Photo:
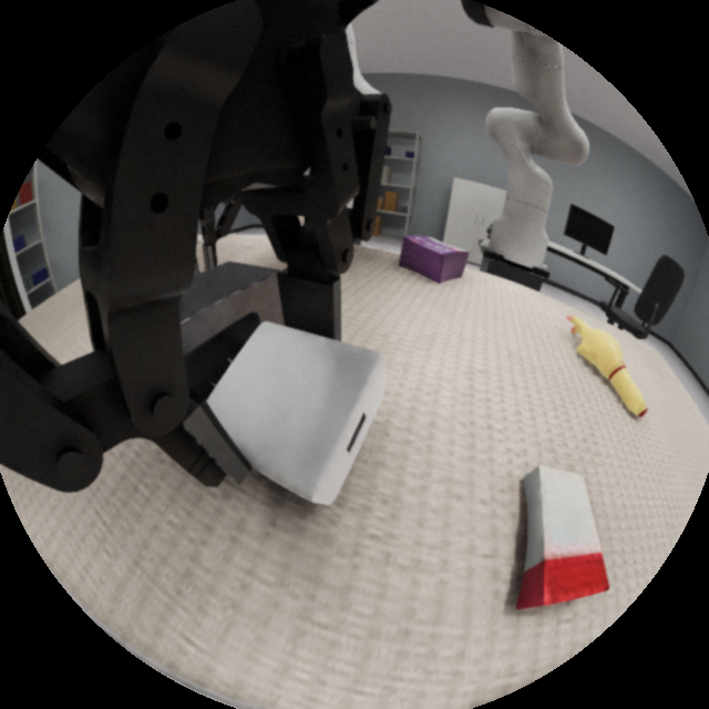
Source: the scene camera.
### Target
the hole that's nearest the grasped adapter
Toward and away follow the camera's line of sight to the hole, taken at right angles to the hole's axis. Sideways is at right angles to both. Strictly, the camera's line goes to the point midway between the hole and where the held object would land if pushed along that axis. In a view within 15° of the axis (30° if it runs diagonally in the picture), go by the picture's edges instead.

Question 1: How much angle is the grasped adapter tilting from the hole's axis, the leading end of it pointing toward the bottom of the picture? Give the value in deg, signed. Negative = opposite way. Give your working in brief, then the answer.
Leading end at (221, 370)
50 mm back along its center line: (316, 415)
If it were straight, that would be at (318, 420)
The difference has a component of 3.7 px toward the top of the picture
At about 2.94 px/mm, that's 3.7 / 2.94 = 1.3 mm
Its tail end leans asin(1.3 / 50) = 1° that way, so its leading end points toward the bottom of the picture
Answer: 1

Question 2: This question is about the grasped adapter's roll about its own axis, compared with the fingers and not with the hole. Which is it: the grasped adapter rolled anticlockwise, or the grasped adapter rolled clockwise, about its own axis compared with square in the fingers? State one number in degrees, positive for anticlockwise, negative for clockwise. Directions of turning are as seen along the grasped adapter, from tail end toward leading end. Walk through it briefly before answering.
Across its leading end, its midline runs from (212, 383) to (230, 357)
Square in the fingers, that would run from (210, 381) to (232, 360)
So it's rolled about 15° anticlockwise
Answer: 15

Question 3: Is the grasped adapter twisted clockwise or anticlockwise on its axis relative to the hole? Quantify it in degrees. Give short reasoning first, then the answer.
Across its leading end, its midline runs from (212, 383) to (230, 357)
Matched to the hole, that would run from (209, 379) to (232, 362)
So it's rolled about 22° anticlockwise
Answer: anticlockwise, 22 degrees

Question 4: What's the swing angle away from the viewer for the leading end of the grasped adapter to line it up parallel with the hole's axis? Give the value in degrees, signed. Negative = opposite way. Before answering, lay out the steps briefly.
If it were straight, the grasped adapter would be seen about 46° from end-on
It's seen about 43° from end-on
Its tail end leans 46 - 43 = 3° toward the viewer, so its leading end points away from the viewer
Answer: -3

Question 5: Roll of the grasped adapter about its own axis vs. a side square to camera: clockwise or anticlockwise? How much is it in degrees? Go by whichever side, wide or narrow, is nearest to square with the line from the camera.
clockwise, 13 degrees

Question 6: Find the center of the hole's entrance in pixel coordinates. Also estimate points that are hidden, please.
(224, 361)

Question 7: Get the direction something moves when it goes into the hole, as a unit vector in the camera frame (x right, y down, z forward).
[-0.90, -0.31, 0.30]

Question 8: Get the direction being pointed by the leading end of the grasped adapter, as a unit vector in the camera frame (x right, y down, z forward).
[-0.90, -0.26, 0.35]

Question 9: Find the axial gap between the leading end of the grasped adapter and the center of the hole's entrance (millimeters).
0.6 mm

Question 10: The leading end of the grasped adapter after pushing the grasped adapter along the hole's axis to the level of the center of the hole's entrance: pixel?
(220, 370)

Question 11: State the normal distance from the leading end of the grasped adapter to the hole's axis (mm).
4.3 mm
